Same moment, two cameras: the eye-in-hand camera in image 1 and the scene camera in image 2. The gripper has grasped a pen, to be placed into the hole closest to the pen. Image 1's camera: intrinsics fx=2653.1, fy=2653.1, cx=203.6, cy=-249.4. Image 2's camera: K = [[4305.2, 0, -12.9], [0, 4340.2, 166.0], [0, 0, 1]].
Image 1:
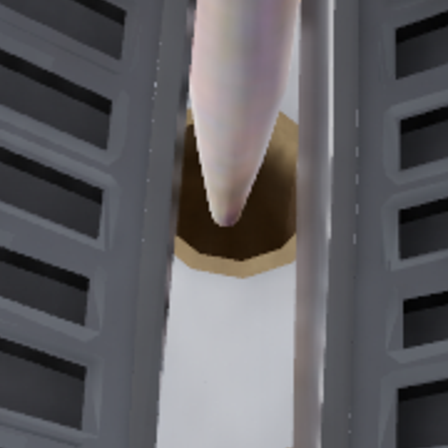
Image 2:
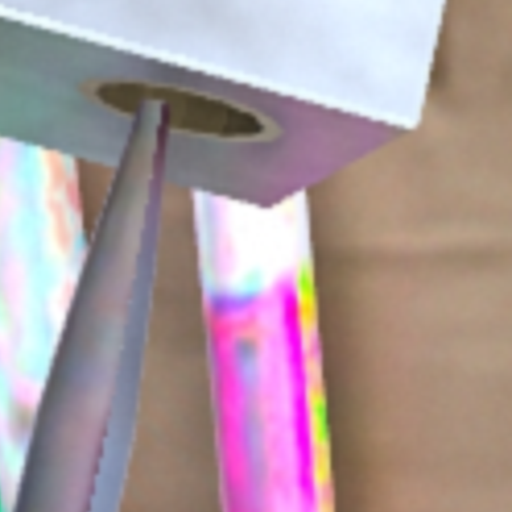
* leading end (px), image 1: (225, 213)
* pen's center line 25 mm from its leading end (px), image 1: (241, 48)
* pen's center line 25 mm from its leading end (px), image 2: (75, 462)

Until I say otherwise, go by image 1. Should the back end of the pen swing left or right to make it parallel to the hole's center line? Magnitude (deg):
right, 1 degree
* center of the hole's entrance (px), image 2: (179, 110)
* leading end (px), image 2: (155, 103)
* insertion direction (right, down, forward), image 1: [-0.05, 0.58, 0.82]
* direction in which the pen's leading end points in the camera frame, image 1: [-0.03, 0.57, 0.82]

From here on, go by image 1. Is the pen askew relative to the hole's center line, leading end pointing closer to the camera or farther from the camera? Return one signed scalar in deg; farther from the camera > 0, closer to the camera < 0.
0
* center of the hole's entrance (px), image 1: (233, 186)
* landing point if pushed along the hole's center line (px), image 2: (156, 99)
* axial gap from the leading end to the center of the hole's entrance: 0.3 mm

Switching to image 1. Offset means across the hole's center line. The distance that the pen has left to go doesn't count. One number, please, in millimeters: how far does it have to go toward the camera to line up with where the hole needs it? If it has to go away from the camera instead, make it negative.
-2.4 mm

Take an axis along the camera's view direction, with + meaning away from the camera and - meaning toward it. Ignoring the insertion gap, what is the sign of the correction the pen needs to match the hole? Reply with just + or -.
+
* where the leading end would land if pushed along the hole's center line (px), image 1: (225, 215)

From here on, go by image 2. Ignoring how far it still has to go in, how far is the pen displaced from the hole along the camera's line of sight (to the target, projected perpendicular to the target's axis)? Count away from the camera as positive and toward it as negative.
-1.7 mm
